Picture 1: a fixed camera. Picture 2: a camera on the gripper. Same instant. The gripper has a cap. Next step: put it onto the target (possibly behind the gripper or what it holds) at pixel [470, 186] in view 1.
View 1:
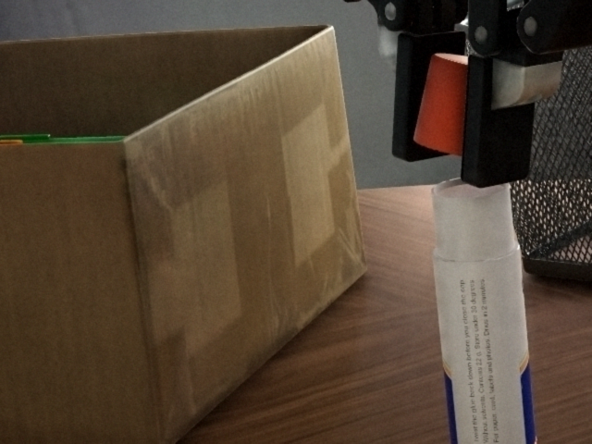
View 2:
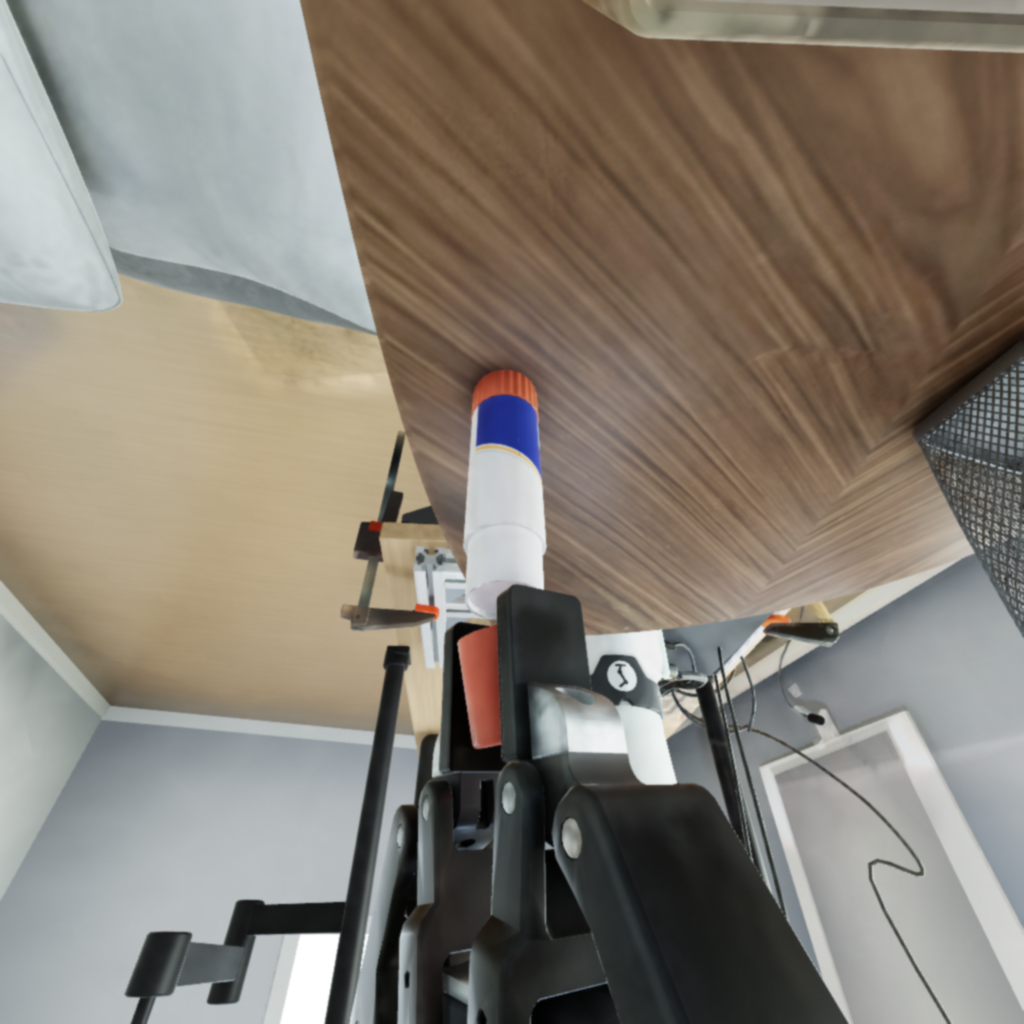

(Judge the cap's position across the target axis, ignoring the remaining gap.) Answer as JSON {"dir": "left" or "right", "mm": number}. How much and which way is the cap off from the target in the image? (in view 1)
{"dir": "left", "mm": 3}
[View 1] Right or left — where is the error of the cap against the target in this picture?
Left
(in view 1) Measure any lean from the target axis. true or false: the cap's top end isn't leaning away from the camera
false
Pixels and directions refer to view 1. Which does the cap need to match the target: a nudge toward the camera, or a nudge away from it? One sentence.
It needs a nudge toward the camera.
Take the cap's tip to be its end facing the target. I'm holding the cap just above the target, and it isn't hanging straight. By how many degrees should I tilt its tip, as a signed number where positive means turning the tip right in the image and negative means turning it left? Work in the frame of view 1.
17.2°
